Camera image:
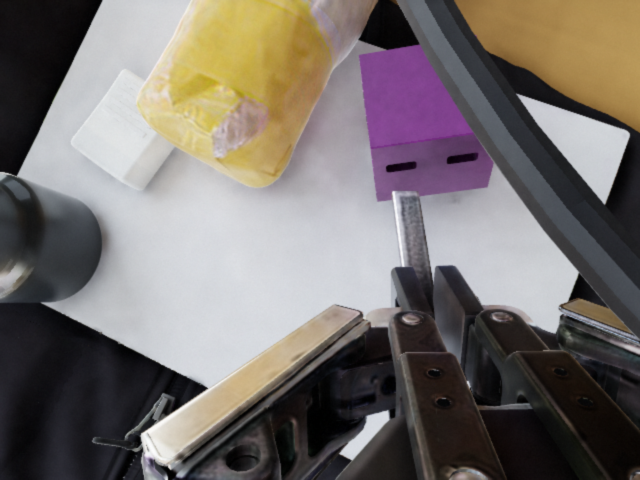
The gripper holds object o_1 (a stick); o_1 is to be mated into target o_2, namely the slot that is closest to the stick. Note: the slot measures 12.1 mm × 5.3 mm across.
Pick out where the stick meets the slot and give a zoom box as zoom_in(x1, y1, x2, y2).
zoom_in(320, 100, 500, 280)
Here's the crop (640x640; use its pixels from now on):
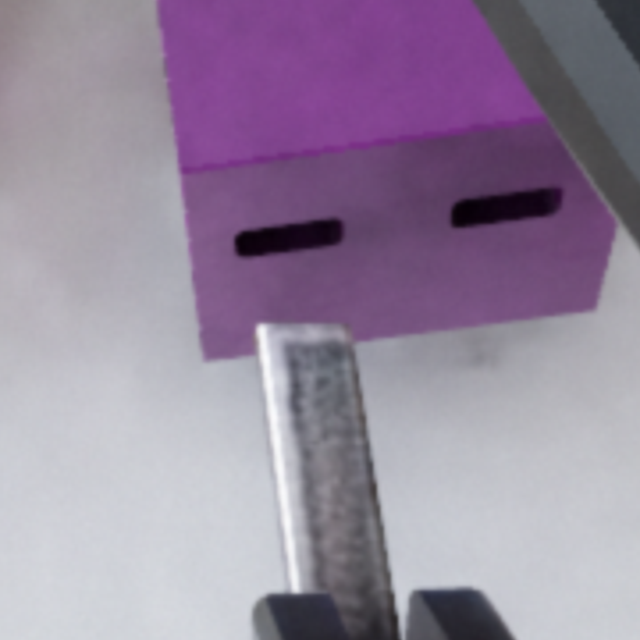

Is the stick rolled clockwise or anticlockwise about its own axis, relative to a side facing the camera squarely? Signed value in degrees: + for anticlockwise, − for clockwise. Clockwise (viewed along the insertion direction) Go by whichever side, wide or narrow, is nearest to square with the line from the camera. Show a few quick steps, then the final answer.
Across its leading end, its midline runs from (254, 328) to (348, 328)
Square to the camera, that would run from (253, 335) to (349, 320)
So it's rolled about 16° clockwise
=> -16

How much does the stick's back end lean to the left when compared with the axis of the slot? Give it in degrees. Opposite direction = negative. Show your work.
Leading end at (301, 328)
30 mm back along its center line: (336, 574)
If it were straight, that would be at (339, 574)
The difference has a component of 3.0 px to the left
At about 9.87 px/mm, that's 3.0 / 9.87 = 0.3 mm
Its back end leans asin(0.3 / 30) = 1° that way, so its leading end points to the right
=> 1

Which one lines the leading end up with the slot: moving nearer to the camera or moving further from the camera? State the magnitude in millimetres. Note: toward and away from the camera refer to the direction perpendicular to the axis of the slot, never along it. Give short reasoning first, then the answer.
Leading end at (301, 328), slot at (289, 238)
Gap along the axis ≈ 10.7 mm
Pushed straight in, it lands at (288, 249)
Its miss has a component of 10.6 px further from the camera
Scale that way ≈ 5.01 px/mm
Offset = 10.6 / 5.01 = 2.1 mm
=> 2.1 mm nearer

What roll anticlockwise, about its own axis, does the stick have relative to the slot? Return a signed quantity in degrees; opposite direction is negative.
-13

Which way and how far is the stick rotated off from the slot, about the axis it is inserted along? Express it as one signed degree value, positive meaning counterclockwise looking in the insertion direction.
-13°

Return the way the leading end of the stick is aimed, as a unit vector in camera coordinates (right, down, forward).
[-0.04, -0.89, 0.45]

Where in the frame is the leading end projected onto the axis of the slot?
(301, 318)
